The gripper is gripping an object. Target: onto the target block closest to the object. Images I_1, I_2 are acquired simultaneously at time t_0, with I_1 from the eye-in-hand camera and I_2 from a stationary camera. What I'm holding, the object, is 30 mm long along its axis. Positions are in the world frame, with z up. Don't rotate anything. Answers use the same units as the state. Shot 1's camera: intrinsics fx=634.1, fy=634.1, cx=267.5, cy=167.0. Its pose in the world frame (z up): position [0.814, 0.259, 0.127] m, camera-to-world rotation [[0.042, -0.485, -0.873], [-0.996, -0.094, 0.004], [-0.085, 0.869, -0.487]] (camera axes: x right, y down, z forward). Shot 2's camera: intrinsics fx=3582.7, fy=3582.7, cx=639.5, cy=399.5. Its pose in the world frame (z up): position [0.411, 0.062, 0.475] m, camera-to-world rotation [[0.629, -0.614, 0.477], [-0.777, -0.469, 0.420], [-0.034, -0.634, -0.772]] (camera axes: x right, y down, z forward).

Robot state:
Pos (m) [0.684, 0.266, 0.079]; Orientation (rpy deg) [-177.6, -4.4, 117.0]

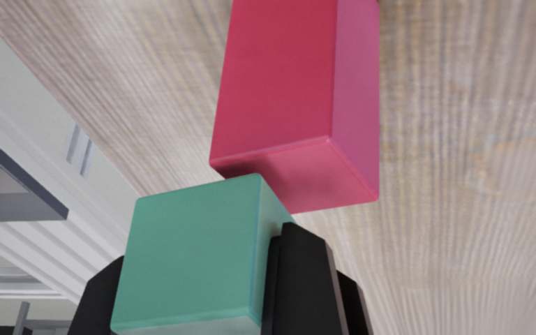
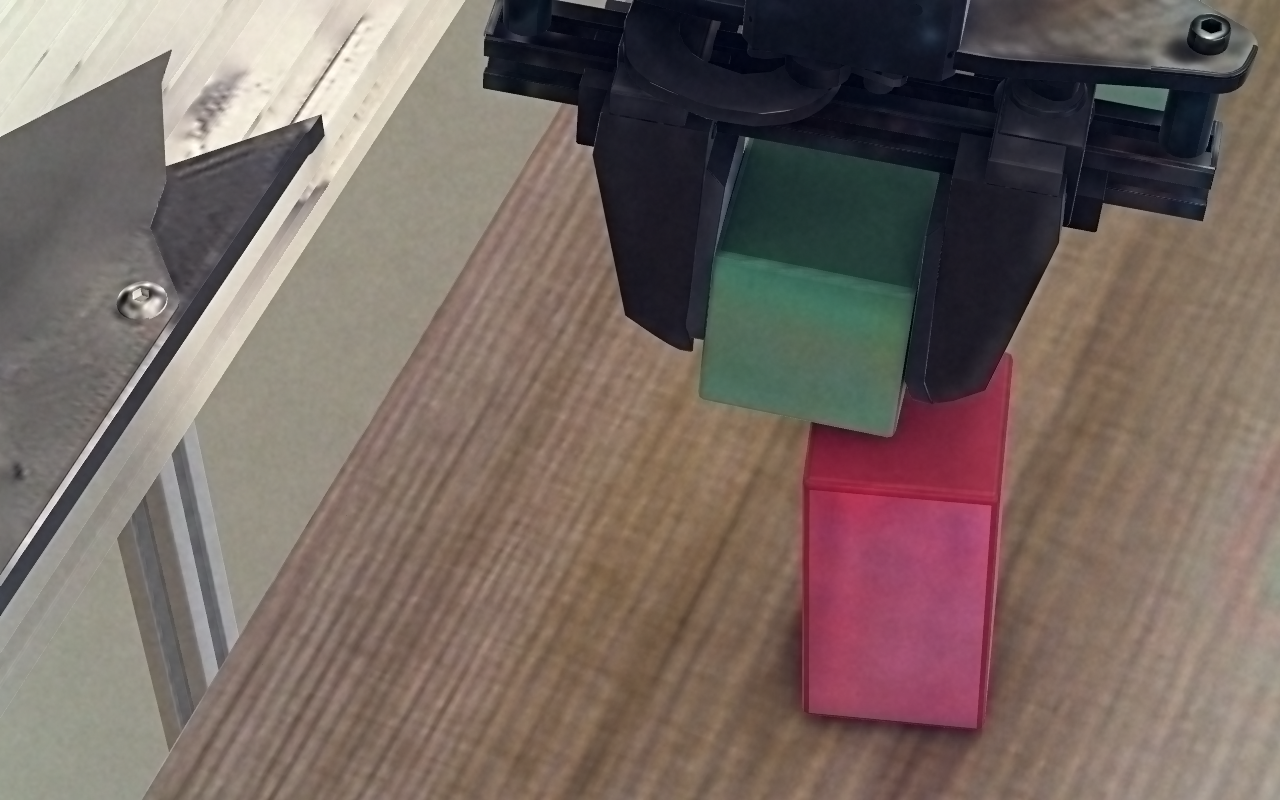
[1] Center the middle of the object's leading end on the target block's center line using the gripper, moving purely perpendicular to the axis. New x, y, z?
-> [0.688, 0.251, 0.079]
